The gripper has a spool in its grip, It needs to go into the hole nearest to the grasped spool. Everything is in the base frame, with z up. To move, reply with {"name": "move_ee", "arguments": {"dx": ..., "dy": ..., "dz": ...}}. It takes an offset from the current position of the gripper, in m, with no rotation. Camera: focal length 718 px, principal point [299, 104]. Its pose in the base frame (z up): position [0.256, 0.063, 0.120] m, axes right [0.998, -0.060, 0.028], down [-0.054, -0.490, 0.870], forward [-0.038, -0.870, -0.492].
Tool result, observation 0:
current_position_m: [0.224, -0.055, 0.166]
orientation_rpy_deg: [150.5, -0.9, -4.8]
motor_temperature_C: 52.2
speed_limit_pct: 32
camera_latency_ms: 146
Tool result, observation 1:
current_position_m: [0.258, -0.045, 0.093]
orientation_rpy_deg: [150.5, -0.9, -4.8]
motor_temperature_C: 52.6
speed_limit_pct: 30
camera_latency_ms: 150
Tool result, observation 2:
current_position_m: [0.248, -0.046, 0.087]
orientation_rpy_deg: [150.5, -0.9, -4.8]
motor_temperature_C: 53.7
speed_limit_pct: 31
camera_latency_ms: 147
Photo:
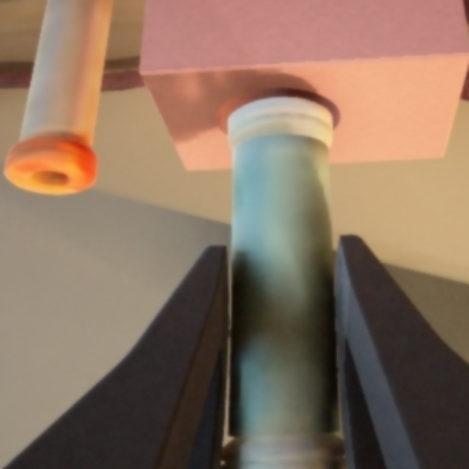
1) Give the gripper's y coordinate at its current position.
-0.046 m
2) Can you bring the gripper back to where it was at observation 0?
{"name": "move_ee", "arguments": {"dx": -0.024, "dy": -0.009, "dz": 0.079}}
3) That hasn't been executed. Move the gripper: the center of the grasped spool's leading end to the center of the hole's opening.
{"name": "move_ee", "arguments": {"dx": -0.001, "dy": -0.009, "dz": -0.004}}
